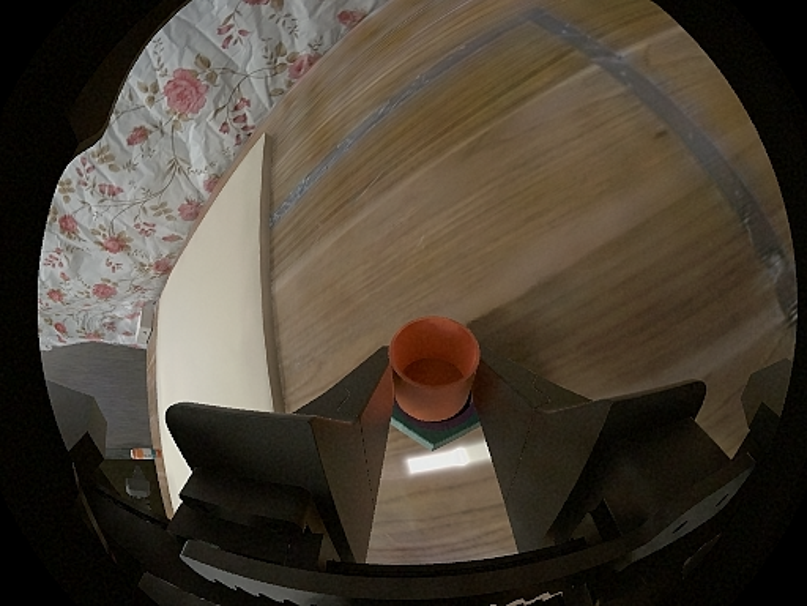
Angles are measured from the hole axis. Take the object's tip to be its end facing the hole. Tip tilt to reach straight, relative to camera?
11° away from the camera.

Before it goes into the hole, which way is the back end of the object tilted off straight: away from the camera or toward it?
The back end is tilted 11° away from the camera.

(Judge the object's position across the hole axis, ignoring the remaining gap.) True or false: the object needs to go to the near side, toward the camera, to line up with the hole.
False

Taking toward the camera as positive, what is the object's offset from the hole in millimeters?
4 mm

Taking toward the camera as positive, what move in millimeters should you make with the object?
-4 mm

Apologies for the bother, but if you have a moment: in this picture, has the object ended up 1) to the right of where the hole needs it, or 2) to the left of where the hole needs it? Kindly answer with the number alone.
2

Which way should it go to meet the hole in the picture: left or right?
Right

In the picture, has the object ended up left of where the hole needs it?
Yes
